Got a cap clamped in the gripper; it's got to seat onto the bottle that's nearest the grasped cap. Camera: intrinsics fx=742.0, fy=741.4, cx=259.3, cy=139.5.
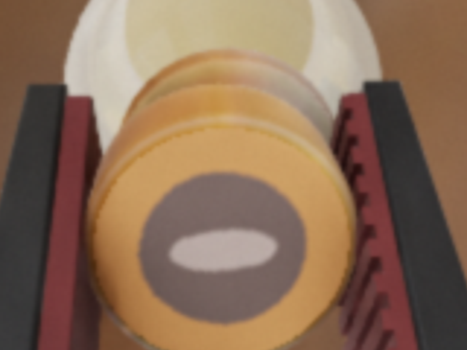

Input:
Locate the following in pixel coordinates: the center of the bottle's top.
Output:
(230, 171)
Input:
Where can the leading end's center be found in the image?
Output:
(218, 204)
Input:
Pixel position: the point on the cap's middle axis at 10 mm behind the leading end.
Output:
(222, 236)
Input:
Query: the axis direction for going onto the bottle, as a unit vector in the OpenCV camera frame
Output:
[-0.06, -0.29, 0.96]
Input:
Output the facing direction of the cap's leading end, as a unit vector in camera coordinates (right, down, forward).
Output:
[-0.09, -0.30, 0.95]
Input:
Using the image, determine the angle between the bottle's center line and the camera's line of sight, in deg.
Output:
19 degrees
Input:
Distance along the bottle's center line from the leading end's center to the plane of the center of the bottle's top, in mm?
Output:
13 mm
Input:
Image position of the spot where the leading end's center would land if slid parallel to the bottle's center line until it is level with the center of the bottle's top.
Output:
(217, 171)
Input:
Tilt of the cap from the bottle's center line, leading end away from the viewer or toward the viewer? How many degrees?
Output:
Toward, 1 degree
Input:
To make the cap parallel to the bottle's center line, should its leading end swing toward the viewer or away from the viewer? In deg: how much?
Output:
Away, 1 degree
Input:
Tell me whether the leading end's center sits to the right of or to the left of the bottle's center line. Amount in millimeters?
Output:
Left, 2 mm
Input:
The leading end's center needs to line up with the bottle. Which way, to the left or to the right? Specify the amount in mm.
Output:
Right, 2 mm
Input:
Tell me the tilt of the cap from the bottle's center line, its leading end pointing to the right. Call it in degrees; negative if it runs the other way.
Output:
-2
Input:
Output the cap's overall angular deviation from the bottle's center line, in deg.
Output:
2 degrees
